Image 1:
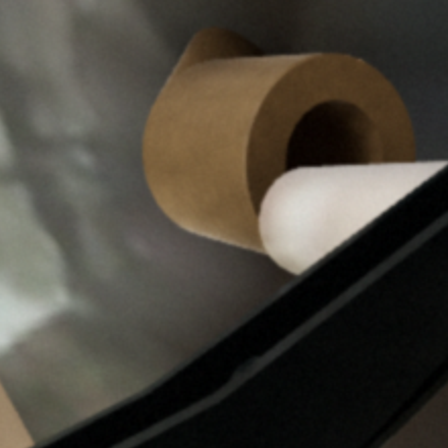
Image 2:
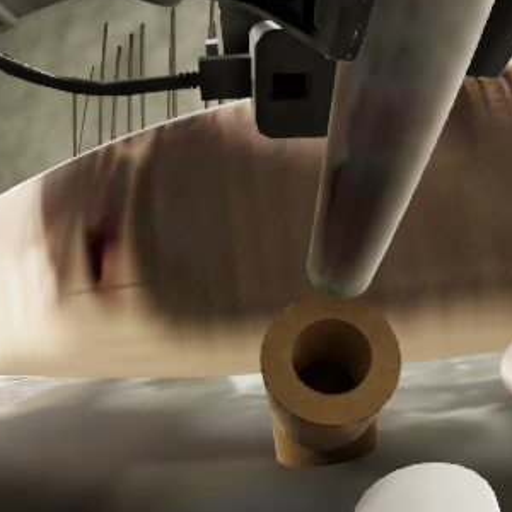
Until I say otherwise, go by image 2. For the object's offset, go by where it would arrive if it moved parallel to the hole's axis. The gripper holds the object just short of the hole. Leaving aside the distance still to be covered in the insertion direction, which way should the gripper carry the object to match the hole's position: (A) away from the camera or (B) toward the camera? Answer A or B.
B
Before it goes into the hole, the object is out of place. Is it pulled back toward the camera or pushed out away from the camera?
Pushed out
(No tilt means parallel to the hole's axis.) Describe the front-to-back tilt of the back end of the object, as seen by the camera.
Leaning away from the camera
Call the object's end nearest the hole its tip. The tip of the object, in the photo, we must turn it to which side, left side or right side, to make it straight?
right
